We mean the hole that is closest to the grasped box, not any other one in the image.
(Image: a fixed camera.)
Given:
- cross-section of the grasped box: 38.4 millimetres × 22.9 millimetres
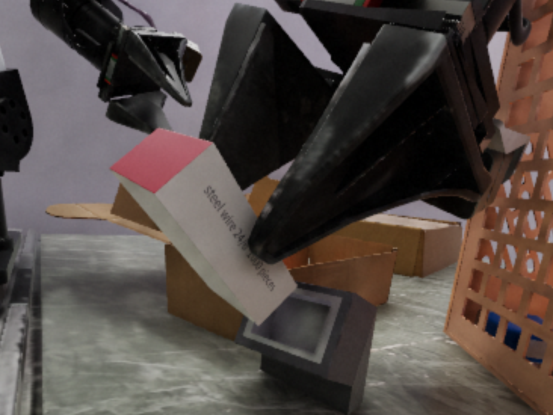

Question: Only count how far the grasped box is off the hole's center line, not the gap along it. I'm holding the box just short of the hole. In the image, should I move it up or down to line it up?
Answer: down
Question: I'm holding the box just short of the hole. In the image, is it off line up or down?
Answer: up
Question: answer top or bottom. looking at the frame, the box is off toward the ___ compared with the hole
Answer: top
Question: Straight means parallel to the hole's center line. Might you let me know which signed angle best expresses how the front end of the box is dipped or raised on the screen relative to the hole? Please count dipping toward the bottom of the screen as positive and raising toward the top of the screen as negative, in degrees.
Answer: +21°
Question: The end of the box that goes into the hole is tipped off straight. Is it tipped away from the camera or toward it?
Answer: away
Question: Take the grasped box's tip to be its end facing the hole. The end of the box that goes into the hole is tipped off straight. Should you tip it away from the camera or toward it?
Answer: toward
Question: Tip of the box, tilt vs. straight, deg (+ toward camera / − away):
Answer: -2°
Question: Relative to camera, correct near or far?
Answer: Near
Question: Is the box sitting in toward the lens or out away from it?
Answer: out
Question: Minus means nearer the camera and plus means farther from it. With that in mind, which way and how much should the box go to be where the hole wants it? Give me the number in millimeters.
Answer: -9.0 mm
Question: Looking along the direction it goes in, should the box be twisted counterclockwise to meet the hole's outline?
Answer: Yes.
